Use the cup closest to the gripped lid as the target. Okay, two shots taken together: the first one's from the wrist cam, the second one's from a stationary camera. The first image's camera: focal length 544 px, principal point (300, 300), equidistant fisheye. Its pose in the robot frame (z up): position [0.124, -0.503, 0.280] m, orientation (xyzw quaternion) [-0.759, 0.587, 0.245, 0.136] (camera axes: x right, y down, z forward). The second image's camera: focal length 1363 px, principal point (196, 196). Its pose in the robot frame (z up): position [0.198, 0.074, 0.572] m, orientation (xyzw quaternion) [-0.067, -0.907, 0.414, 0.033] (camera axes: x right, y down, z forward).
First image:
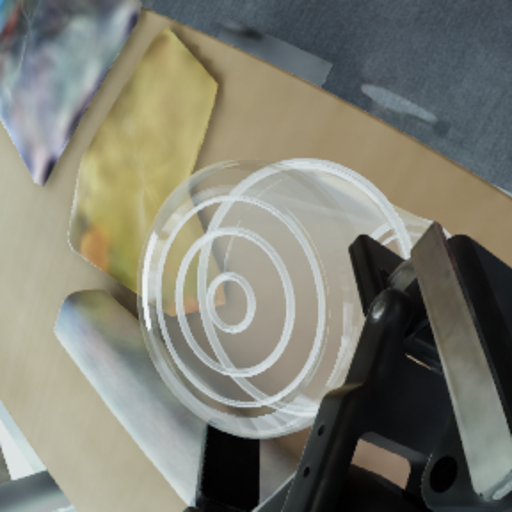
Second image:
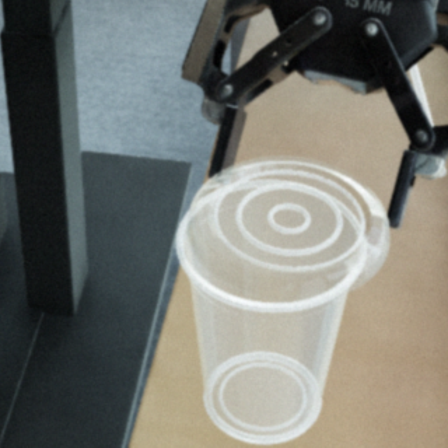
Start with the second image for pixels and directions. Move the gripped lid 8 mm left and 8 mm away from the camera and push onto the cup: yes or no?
Yes. It's already straight, so go ahead.

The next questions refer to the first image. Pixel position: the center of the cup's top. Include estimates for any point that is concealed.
(292, 289)

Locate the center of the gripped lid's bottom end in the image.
(244, 300)

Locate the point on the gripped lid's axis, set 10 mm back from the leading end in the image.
(226, 303)

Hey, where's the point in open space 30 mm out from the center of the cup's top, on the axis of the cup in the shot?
(239, 295)

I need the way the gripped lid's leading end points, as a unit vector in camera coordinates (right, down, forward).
[0.53, -0.11, 0.84]

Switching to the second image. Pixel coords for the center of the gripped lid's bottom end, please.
(287, 231)

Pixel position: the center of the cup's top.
(271, 239)

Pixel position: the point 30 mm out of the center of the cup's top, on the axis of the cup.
(273, 193)

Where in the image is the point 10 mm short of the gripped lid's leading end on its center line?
(289, 215)

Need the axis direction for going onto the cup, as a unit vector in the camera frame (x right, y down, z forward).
[0.00, 0.76, 0.65]

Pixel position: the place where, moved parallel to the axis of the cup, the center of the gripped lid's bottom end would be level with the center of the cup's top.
(286, 252)

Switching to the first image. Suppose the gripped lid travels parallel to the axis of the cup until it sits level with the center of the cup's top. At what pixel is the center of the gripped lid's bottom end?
(267, 297)

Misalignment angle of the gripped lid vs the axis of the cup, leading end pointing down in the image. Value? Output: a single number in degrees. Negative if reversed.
-1.6

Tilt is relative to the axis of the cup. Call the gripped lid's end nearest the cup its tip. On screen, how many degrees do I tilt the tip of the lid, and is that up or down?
1.6°, down
